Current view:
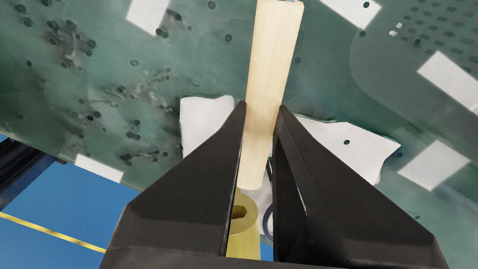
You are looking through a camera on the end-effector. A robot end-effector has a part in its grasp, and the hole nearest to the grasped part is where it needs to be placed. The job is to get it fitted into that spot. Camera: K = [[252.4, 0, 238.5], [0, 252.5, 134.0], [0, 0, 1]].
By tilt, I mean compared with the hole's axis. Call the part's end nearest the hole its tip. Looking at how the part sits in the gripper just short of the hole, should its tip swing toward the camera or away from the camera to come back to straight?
Its tip should swing 13° toward the camera.
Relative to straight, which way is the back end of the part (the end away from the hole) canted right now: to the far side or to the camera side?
Camera side
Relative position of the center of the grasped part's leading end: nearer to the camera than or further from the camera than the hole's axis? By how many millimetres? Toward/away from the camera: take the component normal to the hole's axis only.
Nearer, 3 mm
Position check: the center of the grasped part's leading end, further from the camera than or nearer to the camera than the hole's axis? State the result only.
Nearer
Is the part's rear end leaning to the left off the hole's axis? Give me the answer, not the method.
No
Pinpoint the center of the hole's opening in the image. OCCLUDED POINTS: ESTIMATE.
[231, 211]
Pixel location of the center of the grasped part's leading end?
[248, 186]
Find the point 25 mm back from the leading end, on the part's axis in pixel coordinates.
[252, 159]
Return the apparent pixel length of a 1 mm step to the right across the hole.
1.5
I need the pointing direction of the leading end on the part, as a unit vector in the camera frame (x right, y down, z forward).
[-0.08, 0.72, 0.69]
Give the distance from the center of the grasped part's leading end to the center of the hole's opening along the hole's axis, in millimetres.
24 mm
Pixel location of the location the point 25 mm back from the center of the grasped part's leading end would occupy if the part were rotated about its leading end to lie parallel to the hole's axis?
[245, 152]
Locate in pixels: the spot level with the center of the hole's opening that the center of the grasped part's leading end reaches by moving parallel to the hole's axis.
[250, 213]
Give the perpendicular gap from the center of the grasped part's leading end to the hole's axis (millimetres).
12 mm
